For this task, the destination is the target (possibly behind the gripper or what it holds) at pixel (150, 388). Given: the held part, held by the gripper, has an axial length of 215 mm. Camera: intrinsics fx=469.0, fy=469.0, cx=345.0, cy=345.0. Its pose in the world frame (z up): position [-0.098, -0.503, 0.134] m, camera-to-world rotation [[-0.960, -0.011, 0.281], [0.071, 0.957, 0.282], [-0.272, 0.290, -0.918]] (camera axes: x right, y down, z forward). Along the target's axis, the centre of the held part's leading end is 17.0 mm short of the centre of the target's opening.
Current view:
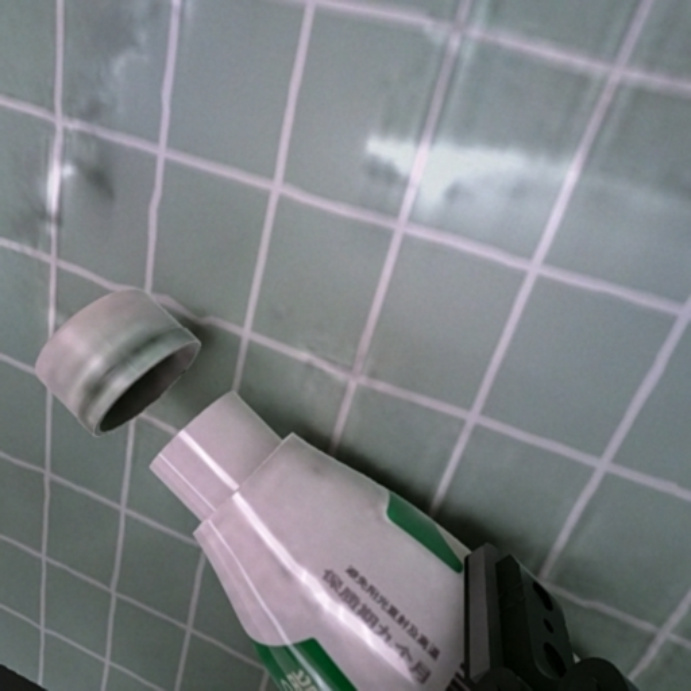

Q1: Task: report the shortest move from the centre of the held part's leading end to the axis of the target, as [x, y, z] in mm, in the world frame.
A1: [1.1, 1.1, -1.3]
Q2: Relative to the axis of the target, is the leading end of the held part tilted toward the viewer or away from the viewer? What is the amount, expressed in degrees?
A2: 1° away
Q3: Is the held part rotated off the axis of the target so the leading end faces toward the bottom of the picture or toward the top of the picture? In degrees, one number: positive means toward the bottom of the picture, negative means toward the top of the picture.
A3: -1
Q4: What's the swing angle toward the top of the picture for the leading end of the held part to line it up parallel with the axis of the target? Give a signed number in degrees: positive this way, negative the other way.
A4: -1
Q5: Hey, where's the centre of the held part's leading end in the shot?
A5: (193, 428)
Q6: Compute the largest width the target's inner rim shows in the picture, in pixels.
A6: 127
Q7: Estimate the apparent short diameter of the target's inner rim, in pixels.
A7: 27
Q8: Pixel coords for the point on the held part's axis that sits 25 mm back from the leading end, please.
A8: (256, 492)
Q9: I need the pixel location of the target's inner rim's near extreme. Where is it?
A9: (139, 377)
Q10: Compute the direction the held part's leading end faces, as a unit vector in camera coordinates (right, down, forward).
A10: [-0.71, -0.71, 0.02]
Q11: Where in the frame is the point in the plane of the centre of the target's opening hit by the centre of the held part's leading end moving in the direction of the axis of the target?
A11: (150, 386)
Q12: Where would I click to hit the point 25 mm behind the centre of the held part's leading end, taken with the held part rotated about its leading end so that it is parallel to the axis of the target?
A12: (257, 490)
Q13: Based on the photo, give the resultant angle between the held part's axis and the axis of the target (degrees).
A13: 1
